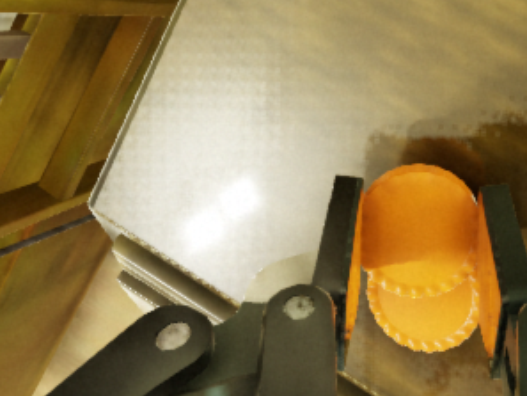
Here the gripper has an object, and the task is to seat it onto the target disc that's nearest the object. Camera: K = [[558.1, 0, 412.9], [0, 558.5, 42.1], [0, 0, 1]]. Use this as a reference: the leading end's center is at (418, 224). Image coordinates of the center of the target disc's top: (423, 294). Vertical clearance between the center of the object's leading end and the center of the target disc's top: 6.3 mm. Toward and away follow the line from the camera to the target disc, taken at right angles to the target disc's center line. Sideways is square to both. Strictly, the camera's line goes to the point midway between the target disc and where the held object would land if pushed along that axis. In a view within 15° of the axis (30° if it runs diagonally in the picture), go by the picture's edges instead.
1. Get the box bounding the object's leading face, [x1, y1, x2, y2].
[356, 163, 480, 284]
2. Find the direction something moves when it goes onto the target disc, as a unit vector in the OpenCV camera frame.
[0.18, -0.05, 0.98]
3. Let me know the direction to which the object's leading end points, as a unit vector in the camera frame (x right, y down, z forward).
[0.00, -0.09, 1.00]
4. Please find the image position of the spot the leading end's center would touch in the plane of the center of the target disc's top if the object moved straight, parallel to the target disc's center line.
(422, 215)
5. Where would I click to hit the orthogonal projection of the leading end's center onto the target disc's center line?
(419, 306)
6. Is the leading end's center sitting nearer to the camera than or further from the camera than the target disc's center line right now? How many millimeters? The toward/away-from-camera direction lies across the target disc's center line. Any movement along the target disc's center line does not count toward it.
19.9 mm nearer
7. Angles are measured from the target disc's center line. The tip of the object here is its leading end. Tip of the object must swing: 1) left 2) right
2
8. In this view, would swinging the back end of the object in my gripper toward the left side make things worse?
No
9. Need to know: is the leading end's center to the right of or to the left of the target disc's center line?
Left
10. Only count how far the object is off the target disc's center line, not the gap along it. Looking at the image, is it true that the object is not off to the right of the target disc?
Yes
